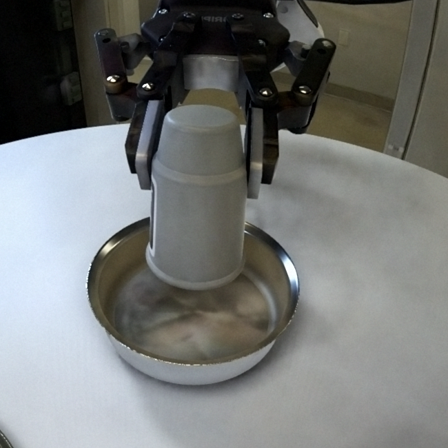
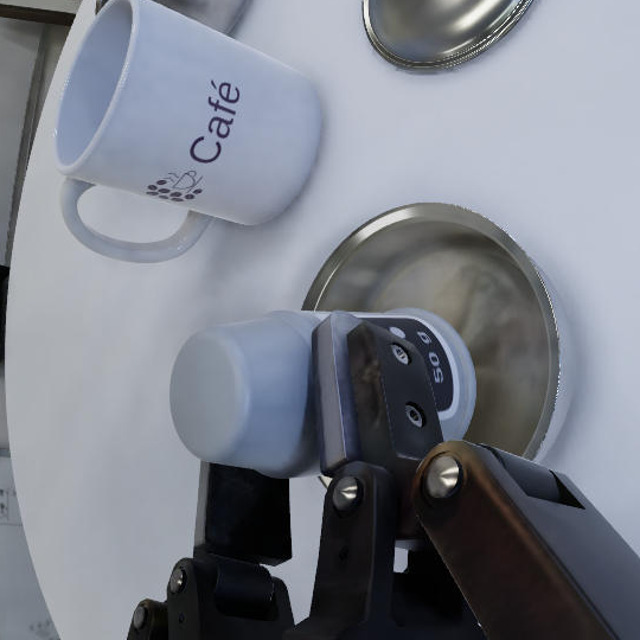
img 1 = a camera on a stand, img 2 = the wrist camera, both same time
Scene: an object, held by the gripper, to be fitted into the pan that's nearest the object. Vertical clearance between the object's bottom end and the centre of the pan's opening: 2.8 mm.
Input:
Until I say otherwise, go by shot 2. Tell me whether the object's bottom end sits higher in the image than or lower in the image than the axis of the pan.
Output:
lower

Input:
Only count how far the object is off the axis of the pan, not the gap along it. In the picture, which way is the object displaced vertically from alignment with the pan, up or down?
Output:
Down

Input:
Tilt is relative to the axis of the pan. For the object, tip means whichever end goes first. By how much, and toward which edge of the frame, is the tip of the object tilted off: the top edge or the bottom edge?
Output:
2° toward the top edge

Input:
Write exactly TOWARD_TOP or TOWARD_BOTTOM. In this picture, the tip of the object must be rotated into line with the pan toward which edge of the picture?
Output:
TOWARD_BOTTOM

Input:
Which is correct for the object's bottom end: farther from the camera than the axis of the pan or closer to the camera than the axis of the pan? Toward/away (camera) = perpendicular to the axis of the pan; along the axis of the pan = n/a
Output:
closer

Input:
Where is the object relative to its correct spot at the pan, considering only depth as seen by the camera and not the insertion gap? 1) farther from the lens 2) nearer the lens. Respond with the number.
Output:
2
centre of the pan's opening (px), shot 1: (193, 273)
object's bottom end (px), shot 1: (195, 257)
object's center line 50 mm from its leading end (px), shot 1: (200, 161)
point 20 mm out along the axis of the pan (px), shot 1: (194, 240)
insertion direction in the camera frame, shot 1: [0.06, 0.72, 0.69]
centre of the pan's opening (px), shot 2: (402, 366)
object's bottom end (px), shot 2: (408, 389)
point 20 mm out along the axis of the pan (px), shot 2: (357, 364)
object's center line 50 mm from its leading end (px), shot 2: (274, 394)
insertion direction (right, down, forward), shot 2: [0.77, 0.25, 0.58]
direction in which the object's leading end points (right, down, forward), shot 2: [0.77, 0.22, 0.60]
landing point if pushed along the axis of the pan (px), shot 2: (414, 389)
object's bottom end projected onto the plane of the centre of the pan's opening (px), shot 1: (195, 262)

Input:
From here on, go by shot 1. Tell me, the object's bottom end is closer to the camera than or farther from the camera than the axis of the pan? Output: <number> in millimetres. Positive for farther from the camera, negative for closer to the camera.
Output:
7.9

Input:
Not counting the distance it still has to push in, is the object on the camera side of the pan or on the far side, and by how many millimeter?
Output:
On the far side, 7.9 mm.
